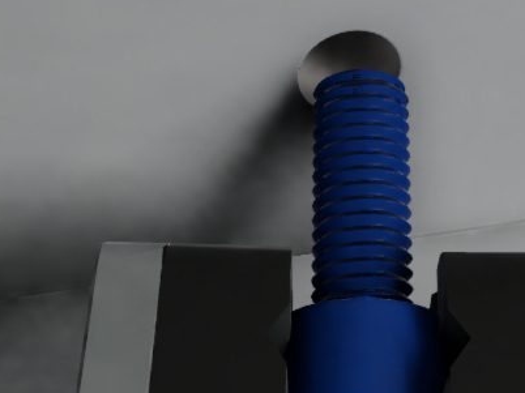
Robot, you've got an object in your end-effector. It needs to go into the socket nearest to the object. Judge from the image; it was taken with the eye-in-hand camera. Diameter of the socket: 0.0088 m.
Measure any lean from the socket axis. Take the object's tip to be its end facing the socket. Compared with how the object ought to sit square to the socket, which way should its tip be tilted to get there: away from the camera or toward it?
Away from the camera
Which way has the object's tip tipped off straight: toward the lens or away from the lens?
Toward the lens, by 21°.
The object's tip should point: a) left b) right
a
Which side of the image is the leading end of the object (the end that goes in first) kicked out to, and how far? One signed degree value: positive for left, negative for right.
-16°
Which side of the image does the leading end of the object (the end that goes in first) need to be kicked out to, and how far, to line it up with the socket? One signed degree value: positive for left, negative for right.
16°
